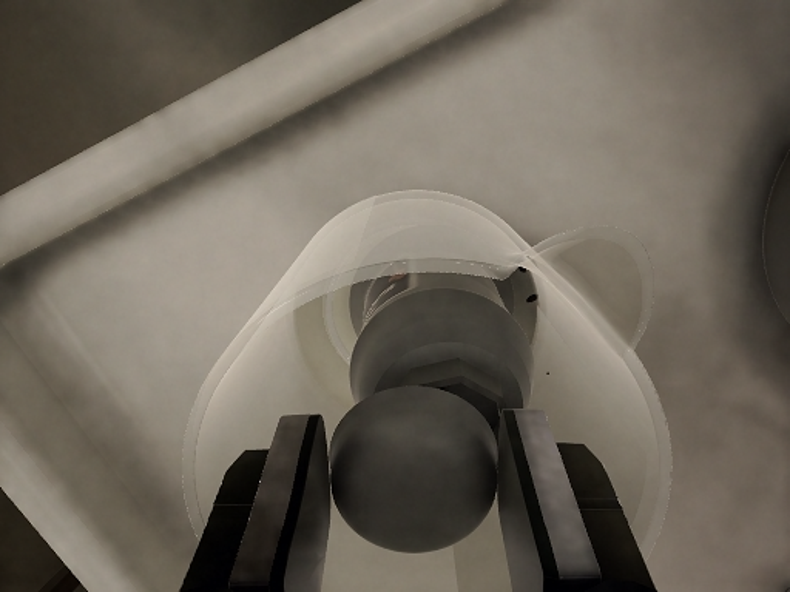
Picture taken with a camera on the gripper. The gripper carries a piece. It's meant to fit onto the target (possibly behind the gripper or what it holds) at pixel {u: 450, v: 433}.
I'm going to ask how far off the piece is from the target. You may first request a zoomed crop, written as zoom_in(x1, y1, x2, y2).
zoom_in(230, 222, 600, 592)
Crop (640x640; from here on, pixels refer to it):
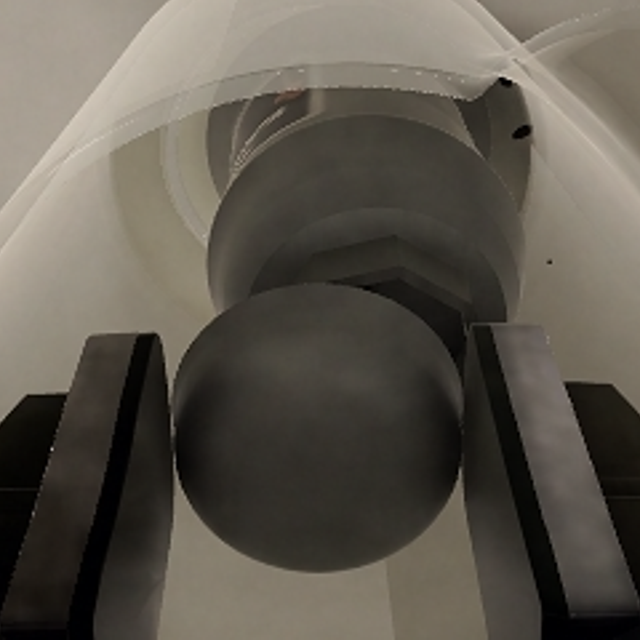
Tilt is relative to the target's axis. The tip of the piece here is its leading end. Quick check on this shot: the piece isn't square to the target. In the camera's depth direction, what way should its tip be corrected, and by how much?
Away from the camera, 3°
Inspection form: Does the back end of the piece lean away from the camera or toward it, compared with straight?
The back end leans 3° away from the camera.
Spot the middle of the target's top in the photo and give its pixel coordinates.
x=380, y=365
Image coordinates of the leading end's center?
x=317, y=410
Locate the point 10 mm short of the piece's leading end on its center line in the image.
x=318, y=473
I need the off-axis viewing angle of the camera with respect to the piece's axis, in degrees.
36°
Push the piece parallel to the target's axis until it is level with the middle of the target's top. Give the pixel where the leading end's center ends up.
x=315, y=375
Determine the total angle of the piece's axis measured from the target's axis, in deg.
3°
